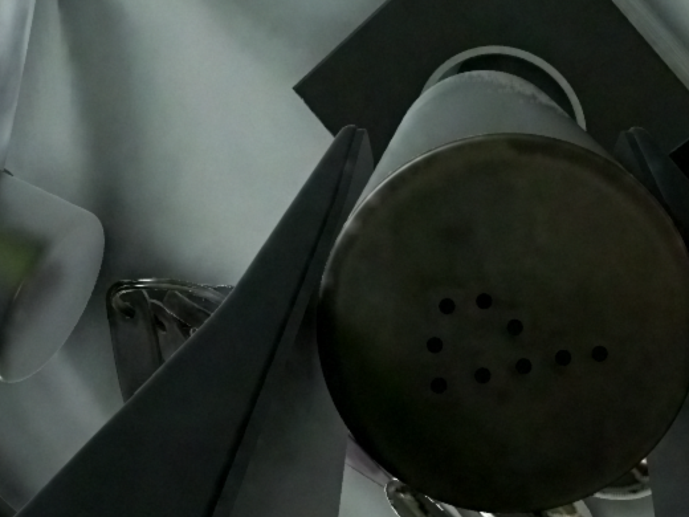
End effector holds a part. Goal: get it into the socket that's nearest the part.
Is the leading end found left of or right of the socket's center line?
right

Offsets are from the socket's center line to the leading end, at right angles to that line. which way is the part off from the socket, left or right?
right
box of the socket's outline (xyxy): [421, 53, 578, 207]
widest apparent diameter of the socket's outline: 161 px
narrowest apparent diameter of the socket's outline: 149 px
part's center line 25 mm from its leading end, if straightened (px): [444, 215]
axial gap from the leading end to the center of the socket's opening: 0.025 m
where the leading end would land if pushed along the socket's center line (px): [513, 122]
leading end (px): [484, 161]

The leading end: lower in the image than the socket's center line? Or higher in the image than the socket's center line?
higher

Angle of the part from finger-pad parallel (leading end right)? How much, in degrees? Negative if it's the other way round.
0

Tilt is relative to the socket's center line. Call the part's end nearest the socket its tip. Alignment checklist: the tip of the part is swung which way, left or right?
left

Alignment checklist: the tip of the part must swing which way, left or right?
right
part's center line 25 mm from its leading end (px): [488, 191]

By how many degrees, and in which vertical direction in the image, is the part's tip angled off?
9° down
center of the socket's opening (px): [498, 132]
